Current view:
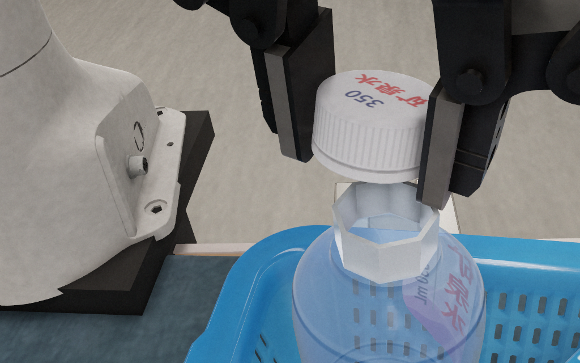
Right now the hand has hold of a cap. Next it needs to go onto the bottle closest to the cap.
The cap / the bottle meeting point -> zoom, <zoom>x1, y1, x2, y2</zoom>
<zoom>250, 113, 500, 363</zoom>
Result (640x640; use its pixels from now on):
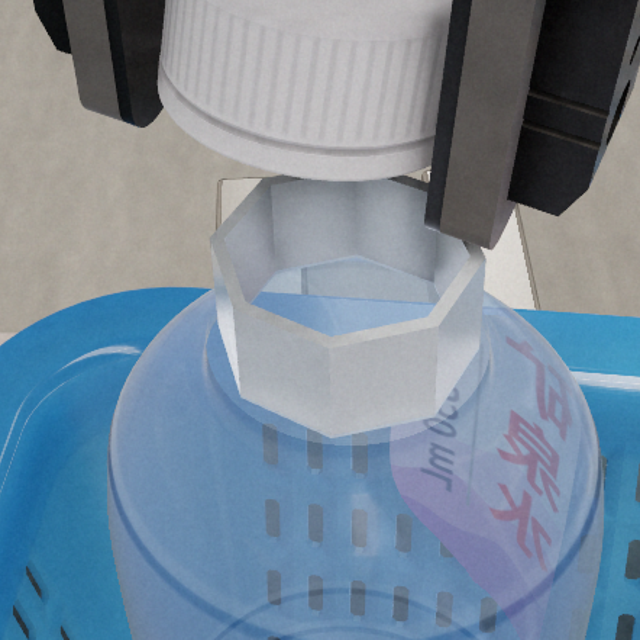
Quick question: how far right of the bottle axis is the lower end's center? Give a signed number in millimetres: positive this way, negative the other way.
-3
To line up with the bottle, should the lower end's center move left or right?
Right
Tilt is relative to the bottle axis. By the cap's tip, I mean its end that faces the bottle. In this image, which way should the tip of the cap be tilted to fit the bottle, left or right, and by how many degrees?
Right, 9.0 degrees
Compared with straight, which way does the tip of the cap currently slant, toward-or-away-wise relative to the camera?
Toward the camera
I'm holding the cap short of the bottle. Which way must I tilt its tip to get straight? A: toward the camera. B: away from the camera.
B
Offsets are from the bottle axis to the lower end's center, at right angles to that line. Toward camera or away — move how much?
14 mm toward the camera.
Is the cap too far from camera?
Yes
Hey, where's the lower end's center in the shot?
(313, 96)
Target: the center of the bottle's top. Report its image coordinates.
(343, 246)
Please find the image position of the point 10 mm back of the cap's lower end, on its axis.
(325, 10)
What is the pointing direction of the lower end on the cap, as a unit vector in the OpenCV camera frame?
[-0.05, 0.83, 0.55]
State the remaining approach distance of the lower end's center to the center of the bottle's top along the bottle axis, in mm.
8 mm
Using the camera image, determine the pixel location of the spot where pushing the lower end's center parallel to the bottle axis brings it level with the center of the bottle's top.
(315, 156)
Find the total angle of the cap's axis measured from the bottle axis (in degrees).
11.9
